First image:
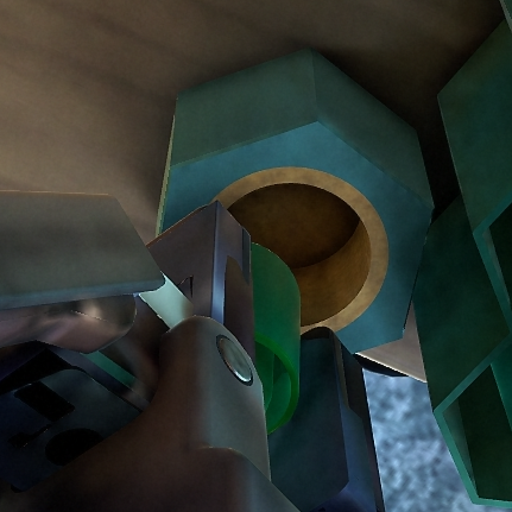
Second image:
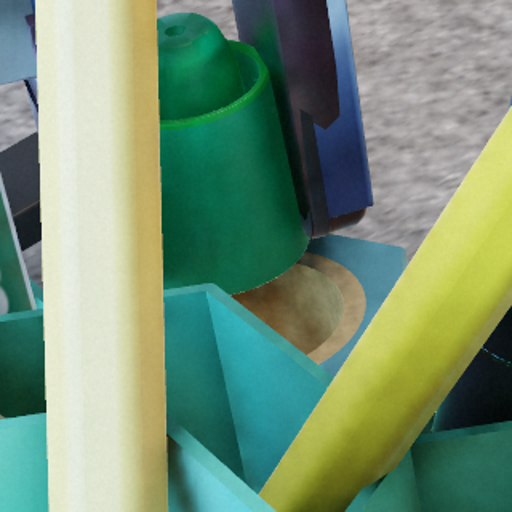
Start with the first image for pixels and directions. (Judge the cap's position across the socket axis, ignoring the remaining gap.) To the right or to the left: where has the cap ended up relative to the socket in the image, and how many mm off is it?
To the left, 8.2 mm
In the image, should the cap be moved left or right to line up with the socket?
Right
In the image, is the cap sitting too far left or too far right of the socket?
Left
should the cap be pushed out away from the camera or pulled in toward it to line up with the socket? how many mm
pulled in toward the camera, 5.0 mm
